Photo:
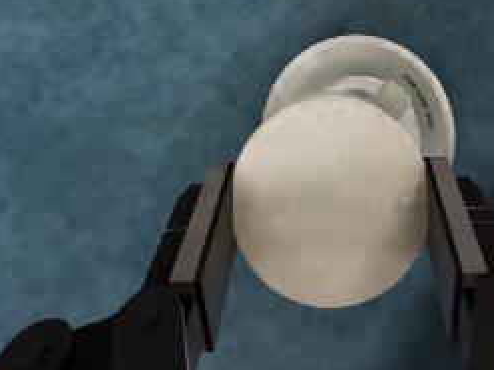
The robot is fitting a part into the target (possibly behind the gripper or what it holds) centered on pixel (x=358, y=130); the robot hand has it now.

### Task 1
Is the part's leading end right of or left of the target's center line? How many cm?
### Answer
left, 1.1 cm

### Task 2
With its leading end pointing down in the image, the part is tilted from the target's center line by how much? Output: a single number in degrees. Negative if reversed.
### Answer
-12

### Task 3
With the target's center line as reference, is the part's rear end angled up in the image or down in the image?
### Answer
down

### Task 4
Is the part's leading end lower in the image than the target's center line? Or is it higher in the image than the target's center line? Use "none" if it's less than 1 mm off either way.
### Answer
lower

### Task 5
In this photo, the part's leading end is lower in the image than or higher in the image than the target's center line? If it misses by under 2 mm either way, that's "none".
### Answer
lower
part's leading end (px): [330, 178]
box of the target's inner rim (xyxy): [269, 42, 447, 228]
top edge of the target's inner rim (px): [357, 41]
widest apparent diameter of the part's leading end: 179 px
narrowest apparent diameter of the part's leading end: 171 px

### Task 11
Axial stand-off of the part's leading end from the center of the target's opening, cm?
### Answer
Hard to tell when looking along the axis: probably 2.5 to 4.4 cm. A look from the side would help.
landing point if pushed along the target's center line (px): [329, 171]
